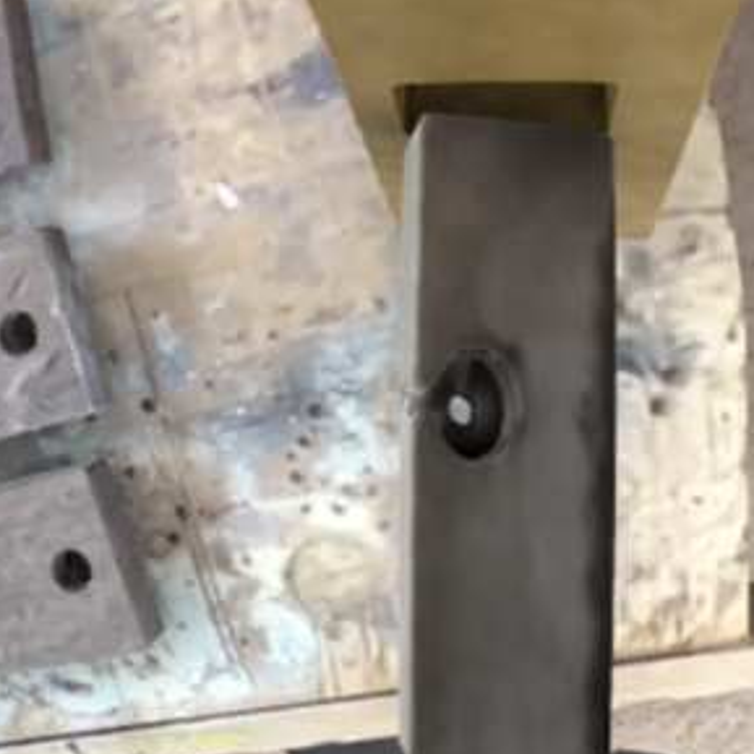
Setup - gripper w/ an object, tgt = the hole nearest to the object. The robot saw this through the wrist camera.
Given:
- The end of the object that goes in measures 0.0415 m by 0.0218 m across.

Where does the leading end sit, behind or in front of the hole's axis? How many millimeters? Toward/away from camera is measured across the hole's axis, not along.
behind, 10 mm

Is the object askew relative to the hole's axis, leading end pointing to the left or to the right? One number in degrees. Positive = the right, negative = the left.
-0.3

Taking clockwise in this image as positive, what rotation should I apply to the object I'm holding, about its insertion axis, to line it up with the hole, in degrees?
-15.2°

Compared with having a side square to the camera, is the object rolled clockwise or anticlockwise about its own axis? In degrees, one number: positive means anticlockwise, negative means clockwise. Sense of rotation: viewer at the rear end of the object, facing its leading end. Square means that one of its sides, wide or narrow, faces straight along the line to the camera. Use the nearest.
-14.0

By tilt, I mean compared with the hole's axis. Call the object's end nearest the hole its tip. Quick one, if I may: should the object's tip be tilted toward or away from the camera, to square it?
Away
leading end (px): (504, 133)
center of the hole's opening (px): (505, 108)
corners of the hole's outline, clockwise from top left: (389, 84), (618, 82), (609, 134), (404, 136)
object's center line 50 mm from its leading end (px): (505, 357)
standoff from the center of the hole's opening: 1 mm
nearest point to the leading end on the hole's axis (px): (505, 114)
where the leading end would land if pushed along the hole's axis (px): (504, 128)
